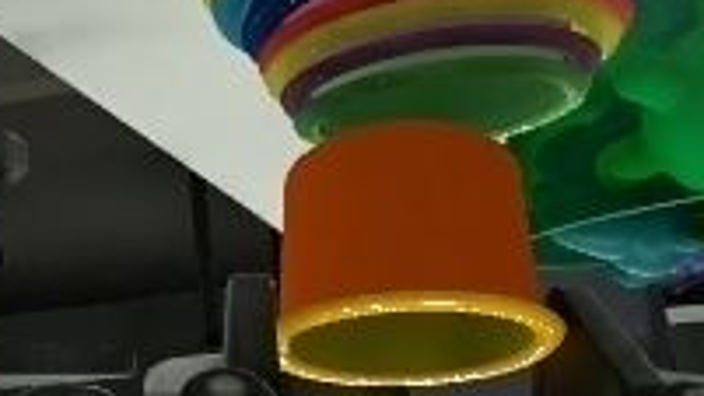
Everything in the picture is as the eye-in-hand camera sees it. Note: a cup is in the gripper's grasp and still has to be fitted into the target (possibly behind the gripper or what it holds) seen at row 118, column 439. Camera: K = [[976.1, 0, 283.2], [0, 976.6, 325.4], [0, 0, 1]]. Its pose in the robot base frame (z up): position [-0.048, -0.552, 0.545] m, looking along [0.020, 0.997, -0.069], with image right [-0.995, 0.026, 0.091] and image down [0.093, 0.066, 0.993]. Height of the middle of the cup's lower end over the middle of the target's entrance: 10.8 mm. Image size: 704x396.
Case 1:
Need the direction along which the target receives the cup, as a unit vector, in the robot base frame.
[0.00, 0.00, -1.00]
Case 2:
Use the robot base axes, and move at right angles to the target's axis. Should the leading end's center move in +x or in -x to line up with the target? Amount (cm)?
-x, 0.91 cm
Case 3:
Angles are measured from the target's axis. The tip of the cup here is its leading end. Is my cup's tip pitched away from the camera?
Yes.
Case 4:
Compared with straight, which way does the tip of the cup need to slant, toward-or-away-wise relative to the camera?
Toward the camera
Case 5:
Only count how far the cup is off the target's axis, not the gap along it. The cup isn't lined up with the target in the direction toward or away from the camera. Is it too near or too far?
Too near
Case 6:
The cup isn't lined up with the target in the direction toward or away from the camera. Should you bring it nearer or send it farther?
Farther
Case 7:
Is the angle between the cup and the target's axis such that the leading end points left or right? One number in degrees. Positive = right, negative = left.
2
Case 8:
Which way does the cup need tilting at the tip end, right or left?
Left
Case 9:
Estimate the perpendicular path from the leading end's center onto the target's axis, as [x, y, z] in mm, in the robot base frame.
[-9.1, 7.3, 0.0]
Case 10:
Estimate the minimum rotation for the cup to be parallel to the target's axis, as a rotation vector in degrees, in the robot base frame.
[-13, -4, 0]
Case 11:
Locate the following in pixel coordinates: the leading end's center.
(400, 170)
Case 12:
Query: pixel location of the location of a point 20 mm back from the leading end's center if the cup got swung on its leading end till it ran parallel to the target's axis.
(411, 280)
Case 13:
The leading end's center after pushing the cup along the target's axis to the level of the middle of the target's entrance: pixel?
(394, 111)
